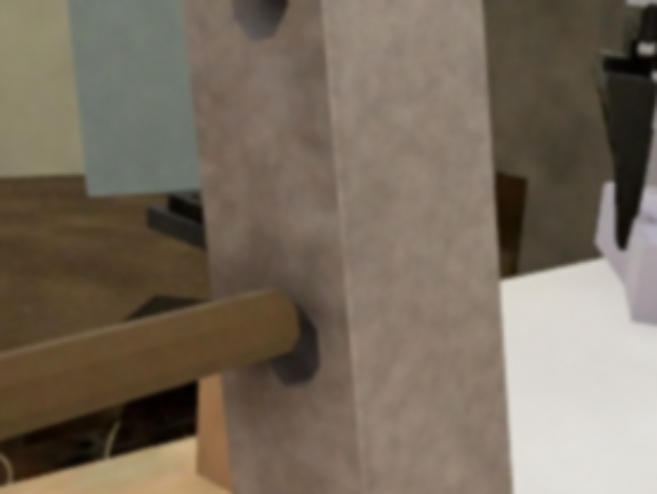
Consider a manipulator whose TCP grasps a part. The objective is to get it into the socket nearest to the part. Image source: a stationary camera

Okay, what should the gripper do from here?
Swing the part's rear end 5° up in the image, pivoting on its leading end. Shift the part 4 mm down in the image and 4 mm away from the camera. Then slide it straight in.
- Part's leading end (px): [278, 319]
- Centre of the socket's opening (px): [290, 345]
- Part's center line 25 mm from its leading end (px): [97, 369]
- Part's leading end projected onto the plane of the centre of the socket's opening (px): [302, 315]
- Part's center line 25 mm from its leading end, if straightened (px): [94, 352]
